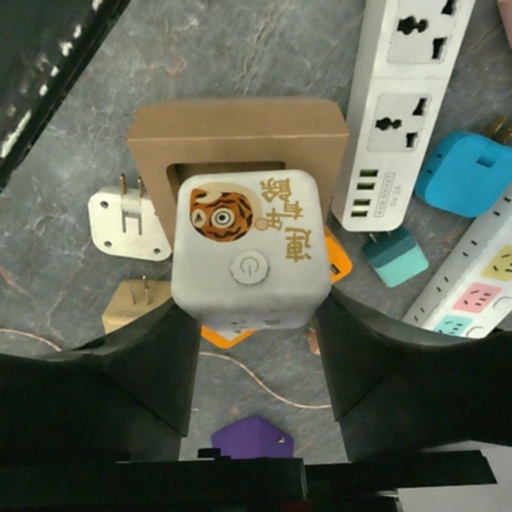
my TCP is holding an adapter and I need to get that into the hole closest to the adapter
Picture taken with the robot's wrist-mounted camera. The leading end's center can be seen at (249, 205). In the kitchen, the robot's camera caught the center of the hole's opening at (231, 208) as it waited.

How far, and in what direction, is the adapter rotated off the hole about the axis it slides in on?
2 degrees counterclockwise
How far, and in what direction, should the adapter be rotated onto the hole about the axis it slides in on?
2 degrees clockwise
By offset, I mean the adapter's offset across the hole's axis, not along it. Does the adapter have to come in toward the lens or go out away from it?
out
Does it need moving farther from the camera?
Yes.
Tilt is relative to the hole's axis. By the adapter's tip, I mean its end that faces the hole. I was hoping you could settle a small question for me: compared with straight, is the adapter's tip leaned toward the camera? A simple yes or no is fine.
Yes
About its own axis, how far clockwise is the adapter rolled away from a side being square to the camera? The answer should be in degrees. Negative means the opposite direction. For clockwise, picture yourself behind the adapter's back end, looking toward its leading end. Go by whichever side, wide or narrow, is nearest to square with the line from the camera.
-2
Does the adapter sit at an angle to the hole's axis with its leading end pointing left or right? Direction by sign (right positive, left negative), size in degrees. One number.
-1
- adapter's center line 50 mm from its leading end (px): (253, 303)
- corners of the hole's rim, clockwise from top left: (162, 163), (290, 160), (281, 241), (188, 244)
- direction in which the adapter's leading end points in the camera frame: [-0.04, -0.92, 0.39]
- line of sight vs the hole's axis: 44 degrees
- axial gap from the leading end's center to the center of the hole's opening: 13.5 mm
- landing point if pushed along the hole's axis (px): (249, 188)
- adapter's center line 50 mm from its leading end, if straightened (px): (252, 293)
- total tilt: 13 degrees
